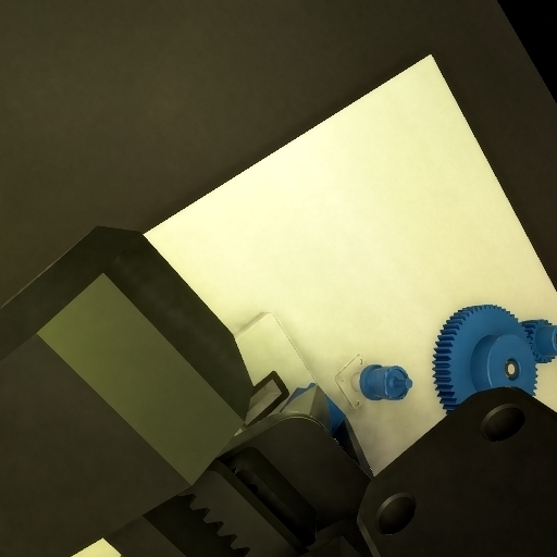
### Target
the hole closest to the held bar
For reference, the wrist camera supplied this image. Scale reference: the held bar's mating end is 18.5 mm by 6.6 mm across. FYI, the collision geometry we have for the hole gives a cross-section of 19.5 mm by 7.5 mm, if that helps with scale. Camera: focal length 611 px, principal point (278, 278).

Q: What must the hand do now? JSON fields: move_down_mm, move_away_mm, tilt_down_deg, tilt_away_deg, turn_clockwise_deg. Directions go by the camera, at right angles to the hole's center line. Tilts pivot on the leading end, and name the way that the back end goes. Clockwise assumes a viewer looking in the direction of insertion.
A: {"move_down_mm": -2.9, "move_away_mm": -5.0, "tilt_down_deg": 0, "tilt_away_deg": 0, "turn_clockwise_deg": 12}

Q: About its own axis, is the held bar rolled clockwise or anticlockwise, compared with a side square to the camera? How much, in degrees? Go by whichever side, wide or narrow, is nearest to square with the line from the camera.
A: clockwise, 33°
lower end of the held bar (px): (288, 413)
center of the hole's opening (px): (260, 401)
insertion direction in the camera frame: [-0.50, 0.12, 0.86]
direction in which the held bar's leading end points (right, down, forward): [-0.50, 0.12, 0.86]
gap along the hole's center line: 13 mm
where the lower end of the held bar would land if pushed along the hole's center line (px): (270, 411)
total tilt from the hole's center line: 0°
